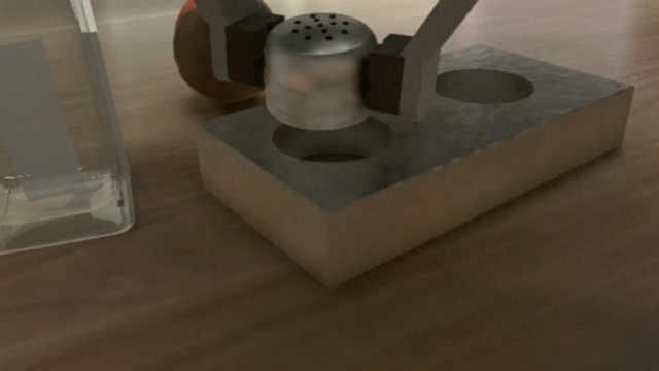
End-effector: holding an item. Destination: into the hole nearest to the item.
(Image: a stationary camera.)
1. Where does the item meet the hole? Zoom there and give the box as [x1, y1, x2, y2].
[190, 0, 460, 270]
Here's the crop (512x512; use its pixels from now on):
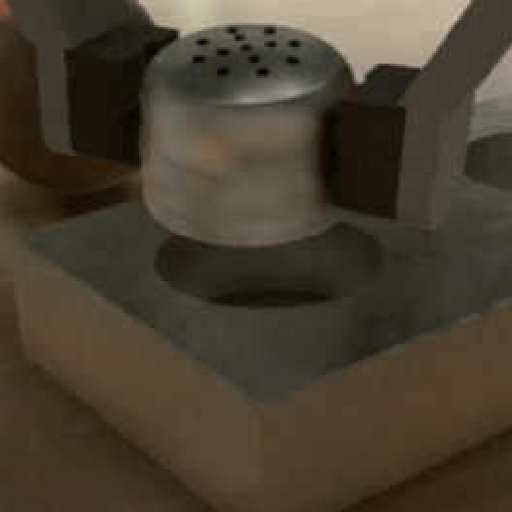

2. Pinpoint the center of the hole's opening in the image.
x=269, y=256

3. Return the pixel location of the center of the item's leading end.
x=250, y=186

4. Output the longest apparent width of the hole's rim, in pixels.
231 px

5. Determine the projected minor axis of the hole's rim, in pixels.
95 px

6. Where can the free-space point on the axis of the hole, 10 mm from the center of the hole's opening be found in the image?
x=268, y=191

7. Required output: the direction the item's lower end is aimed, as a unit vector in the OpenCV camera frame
[0.02, 0.78, 0.63]

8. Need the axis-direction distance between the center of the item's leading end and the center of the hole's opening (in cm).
0.60 cm

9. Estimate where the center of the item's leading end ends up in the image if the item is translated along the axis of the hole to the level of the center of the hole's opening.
x=251, y=223

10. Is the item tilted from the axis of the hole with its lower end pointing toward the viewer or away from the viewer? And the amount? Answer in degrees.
away, 10°

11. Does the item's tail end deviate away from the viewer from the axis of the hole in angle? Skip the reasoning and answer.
no

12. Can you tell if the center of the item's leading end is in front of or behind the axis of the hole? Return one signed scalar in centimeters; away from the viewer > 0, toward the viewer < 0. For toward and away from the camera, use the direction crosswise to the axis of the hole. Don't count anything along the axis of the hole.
1.24

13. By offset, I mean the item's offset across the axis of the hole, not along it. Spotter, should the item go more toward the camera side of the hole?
Yes
